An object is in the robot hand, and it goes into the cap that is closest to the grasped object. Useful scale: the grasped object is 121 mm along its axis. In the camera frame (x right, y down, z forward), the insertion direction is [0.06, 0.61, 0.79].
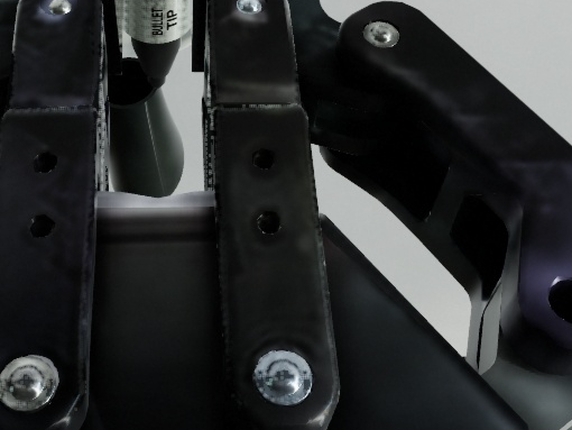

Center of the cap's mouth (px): x=125, y=82
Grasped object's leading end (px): x=156, y=87
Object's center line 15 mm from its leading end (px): x=156, y=42
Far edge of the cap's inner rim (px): x=122, y=61
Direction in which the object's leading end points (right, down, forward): [-0.04, 0.58, 0.81]
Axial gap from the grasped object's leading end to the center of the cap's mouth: 7 mm
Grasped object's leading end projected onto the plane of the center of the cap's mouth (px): x=160, y=106
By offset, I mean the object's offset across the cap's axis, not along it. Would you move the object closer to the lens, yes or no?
No
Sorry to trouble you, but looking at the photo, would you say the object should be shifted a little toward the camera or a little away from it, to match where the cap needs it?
away
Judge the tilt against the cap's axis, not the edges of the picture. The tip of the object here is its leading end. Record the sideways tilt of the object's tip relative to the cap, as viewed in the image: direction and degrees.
Left, 6°
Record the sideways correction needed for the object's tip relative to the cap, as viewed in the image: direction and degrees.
Right, 6°
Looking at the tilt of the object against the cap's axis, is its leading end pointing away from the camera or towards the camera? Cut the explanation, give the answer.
Away
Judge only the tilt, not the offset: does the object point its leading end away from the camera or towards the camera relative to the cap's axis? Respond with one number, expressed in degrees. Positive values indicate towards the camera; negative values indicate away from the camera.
-3
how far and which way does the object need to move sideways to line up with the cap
7 mm left
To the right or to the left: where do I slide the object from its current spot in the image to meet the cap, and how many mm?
To the left, 7 mm
